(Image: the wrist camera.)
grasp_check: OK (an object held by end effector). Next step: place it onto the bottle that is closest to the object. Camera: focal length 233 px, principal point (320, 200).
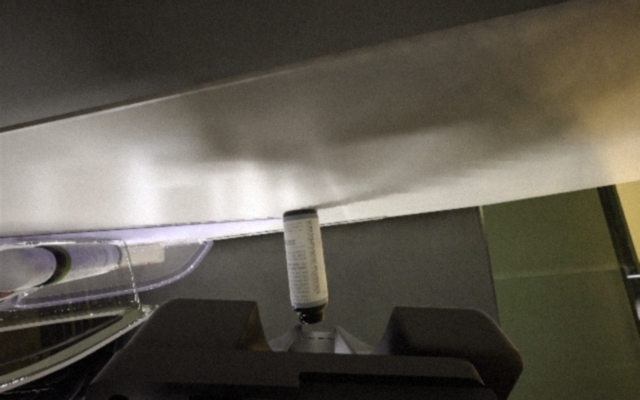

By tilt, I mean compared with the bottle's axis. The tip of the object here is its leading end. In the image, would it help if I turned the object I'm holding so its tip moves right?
No
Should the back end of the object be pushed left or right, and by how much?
Right, 10°
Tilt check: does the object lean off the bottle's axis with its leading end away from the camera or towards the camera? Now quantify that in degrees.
23 degrees away
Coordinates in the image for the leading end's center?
(318, 332)
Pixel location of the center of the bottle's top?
(311, 319)
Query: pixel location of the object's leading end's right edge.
(335, 332)
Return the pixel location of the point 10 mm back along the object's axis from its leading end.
(317, 351)
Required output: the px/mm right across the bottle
1.6
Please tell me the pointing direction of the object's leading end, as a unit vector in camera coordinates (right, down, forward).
[0.04, -0.86, 0.51]
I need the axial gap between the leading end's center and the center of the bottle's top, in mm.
7.6
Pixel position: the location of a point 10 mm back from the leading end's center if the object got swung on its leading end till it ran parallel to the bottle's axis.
(320, 349)
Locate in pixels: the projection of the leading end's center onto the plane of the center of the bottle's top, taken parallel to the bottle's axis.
(316, 319)
